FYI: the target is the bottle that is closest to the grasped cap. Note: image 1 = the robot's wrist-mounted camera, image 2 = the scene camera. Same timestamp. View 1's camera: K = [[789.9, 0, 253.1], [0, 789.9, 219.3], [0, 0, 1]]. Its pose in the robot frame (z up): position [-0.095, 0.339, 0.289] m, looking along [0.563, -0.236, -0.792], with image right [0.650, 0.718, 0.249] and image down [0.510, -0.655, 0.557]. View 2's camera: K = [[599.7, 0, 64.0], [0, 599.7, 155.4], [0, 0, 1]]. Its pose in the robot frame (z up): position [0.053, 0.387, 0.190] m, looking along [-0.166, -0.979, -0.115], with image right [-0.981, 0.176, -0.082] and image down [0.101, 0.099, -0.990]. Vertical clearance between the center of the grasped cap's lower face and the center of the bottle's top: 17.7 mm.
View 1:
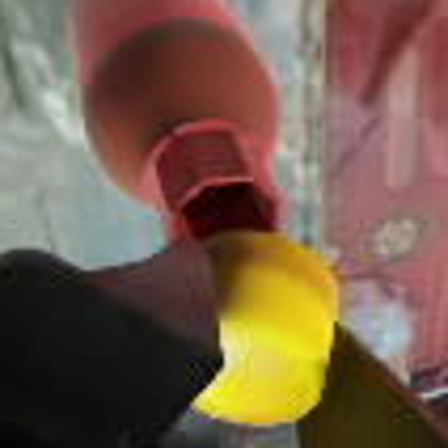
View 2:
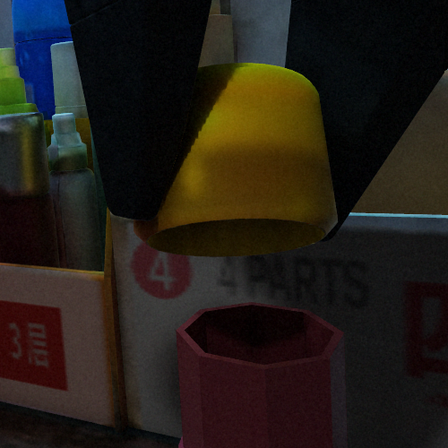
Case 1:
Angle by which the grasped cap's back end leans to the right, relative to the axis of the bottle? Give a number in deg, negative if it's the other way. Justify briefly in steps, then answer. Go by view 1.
Leading end at (260, 279)
20 mm back along its center line: (241, 354)
If it were straight, that would be at (286, 342)
The difference has a component of 46.8 px to the left
At about 5.06 px/mm, that's 46.8 / 5.06 = 9.2 mm
Its back end leans asin(9.2 / 20) = 27° that way, so its leading end points to the right
=> -27

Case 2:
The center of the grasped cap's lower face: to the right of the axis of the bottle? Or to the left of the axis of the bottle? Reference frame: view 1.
right

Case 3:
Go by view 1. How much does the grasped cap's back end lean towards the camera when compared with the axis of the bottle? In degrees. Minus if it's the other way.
-2

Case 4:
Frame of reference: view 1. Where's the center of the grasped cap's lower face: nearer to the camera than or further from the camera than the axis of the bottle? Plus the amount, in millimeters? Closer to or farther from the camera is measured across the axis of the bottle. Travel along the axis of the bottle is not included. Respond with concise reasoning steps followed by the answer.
View 1: leading end at (260, 279), bottle at (225, 226)
View 2: leading end at (232, 240), bottle at (257, 331)
Let g be the gap along the axis, d the offset away from view 1's camera, and s the offset to the right in view 1
s ≈ 2.9 mm
In view 1 it looks 13.4 mm out along the axis: 0.61 g + 0.8 d - 0.01 s = 13.4
In view 2 it looks 15.1 mm out along the axis: 0.92 g - 0.01 d - 0.4 s = 15.1
Solving: g = 17.7 mm, d = 3.3 mm
=> further, 3.3 mm
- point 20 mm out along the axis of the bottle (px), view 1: (246, 280)
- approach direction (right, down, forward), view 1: [-0.25, -0.56, 0.79]
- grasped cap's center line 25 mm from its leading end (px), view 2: (221, 109)
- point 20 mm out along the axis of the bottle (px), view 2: (252, 222)
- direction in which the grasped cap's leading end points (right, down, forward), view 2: [-0.01, 0.94, -0.35]
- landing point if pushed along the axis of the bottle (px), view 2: (237, 337)
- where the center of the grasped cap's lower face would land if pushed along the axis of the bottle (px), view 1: (241, 232)

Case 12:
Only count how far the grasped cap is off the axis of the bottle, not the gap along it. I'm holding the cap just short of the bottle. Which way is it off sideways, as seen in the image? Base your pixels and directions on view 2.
Left.

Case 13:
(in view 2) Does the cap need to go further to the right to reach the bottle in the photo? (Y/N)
Y
